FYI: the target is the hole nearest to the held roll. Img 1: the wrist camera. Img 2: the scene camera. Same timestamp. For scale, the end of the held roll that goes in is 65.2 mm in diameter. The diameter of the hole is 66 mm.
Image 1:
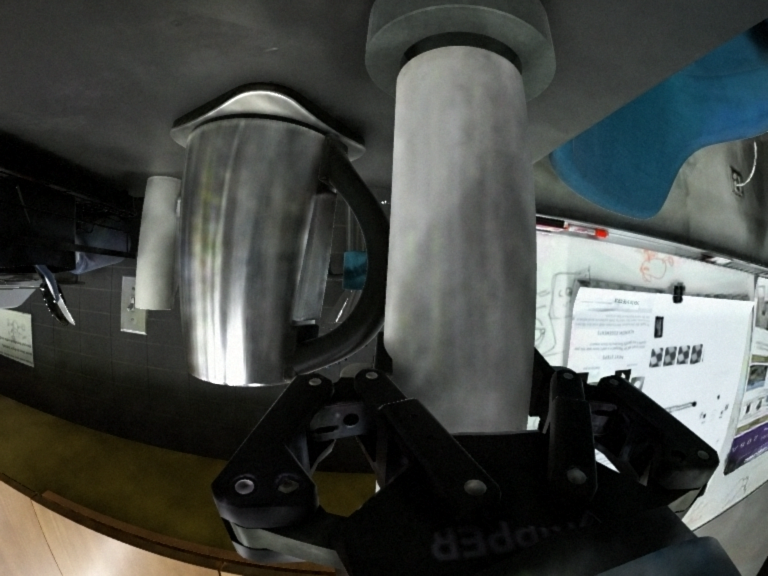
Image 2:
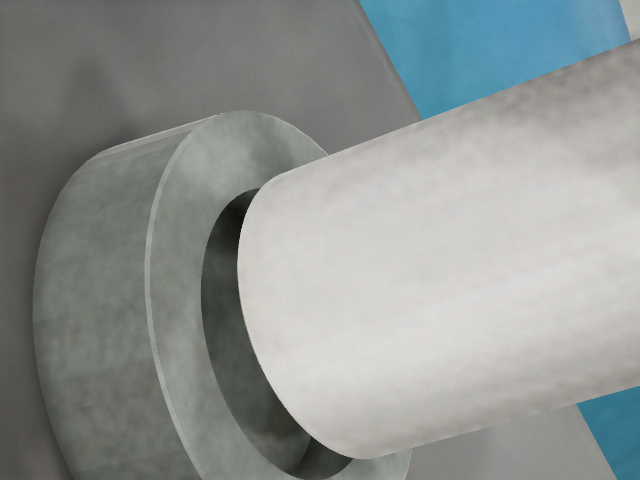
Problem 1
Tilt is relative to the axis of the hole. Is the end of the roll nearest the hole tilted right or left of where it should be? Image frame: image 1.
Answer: left
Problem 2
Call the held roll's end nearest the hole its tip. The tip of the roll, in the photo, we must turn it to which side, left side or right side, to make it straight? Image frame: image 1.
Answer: right
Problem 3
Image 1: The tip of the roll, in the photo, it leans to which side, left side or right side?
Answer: left
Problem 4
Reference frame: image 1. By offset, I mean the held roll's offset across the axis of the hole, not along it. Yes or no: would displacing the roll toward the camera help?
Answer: No
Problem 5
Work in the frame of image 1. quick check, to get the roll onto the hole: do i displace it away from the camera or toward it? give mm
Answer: away from the camera, 3.5 mm
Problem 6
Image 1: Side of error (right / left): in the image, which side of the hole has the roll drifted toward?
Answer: Left
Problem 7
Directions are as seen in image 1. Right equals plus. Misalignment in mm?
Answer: -0.8 mm
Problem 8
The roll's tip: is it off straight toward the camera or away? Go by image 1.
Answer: Away, by 4°.
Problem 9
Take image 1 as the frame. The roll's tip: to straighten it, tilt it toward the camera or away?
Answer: Toward, by 4°.
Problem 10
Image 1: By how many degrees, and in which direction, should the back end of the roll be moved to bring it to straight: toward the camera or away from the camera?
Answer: 4°, away from the camera
